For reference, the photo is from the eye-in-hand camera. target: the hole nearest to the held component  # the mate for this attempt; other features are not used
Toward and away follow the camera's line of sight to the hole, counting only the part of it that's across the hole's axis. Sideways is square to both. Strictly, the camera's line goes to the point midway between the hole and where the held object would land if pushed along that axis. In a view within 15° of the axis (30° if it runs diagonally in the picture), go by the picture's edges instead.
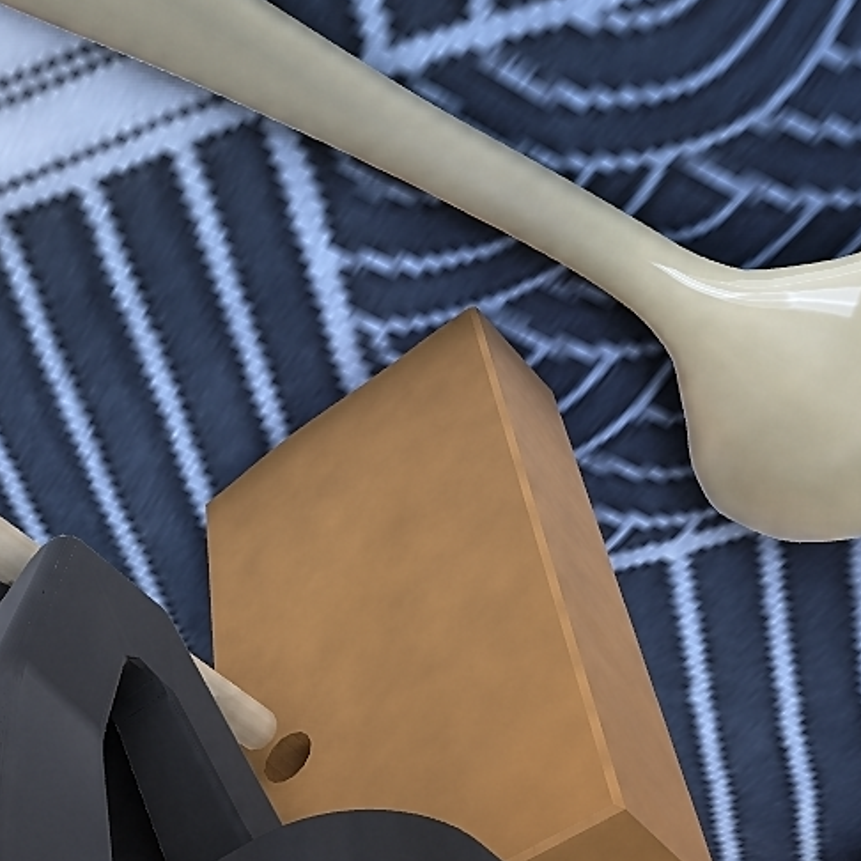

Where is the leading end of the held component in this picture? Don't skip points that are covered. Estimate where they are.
(263, 733)

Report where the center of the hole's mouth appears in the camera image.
(287, 757)

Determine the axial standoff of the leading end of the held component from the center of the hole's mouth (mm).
4

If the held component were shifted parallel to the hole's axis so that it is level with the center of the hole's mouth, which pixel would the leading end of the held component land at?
(289, 754)

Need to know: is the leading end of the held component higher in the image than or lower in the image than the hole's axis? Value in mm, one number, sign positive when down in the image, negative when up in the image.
0

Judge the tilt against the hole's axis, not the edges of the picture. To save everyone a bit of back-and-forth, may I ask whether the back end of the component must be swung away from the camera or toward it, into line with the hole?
Away

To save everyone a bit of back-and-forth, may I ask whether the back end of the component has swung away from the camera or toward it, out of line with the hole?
Toward

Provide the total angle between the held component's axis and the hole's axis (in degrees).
6
